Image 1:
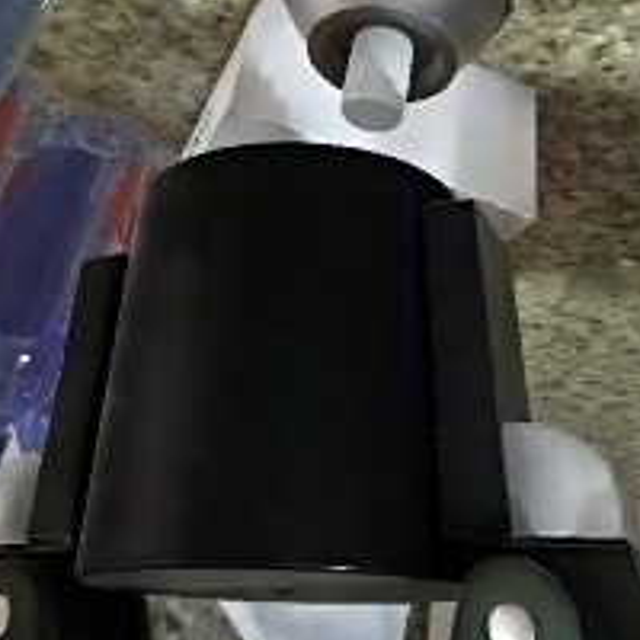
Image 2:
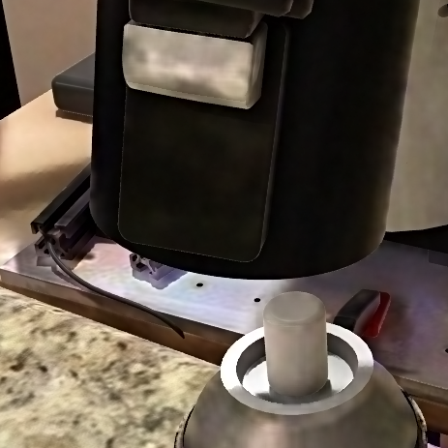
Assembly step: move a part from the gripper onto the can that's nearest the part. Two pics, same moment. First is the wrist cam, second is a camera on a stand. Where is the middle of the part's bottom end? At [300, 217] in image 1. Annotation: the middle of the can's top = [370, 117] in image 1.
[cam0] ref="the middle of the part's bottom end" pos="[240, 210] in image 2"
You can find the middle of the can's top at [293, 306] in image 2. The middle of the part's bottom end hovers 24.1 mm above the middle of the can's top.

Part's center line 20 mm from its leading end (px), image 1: [294, 350]
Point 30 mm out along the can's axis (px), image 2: [285, 167]
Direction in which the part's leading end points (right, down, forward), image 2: [-0.14, 0.90, 0.41]
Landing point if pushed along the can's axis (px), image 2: [249, 322]
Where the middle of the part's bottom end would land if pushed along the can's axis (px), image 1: [326, 95]
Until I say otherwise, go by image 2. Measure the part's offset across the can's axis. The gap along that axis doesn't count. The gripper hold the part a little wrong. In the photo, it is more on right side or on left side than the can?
Left side
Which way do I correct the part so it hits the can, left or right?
right
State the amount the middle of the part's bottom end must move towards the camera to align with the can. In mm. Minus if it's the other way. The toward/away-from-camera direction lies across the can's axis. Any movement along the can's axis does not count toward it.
-4
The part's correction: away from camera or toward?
Away from the camera.
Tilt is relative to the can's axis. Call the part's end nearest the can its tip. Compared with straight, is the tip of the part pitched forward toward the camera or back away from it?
The tip is pitched forward toward the camera.
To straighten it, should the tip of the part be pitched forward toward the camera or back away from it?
The tip should be pitched back away from the camera.
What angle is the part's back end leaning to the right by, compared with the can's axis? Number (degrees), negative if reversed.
+9.2
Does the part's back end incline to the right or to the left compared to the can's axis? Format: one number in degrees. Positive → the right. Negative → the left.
+9.2
